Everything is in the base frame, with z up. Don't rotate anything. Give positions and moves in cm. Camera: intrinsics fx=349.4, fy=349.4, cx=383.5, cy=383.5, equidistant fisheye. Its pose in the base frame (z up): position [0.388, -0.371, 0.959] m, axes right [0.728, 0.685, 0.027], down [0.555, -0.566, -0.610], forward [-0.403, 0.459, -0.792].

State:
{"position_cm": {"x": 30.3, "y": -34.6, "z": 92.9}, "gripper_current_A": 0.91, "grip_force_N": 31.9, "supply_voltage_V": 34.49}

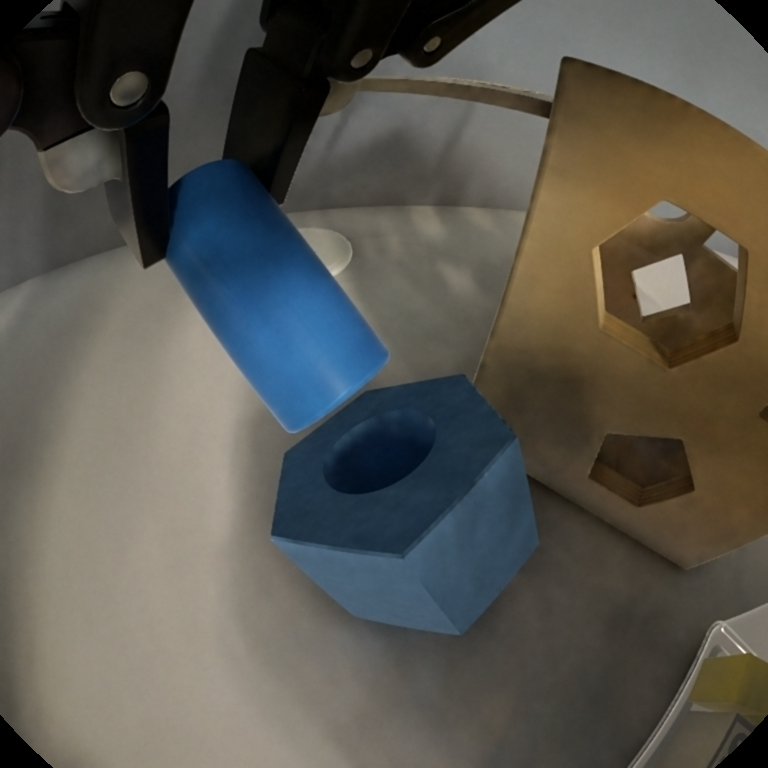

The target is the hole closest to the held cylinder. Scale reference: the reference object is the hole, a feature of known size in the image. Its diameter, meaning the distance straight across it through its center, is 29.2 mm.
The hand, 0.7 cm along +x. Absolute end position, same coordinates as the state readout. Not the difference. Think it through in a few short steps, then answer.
Now at {"x": 30.3, "y": -34.6, "z": 92.9}
Move by {"x": 0.7, "y": 0.0, "z": 0.0}
x: 30.3 + 0.7 = 31.0
y: -34.6 + 0.0 = -34.6
z: 92.9 + 0.0 = 92.9
So: {"x": 31.0, "y": -34.6, "z": 92.9}
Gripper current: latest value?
0.91 A
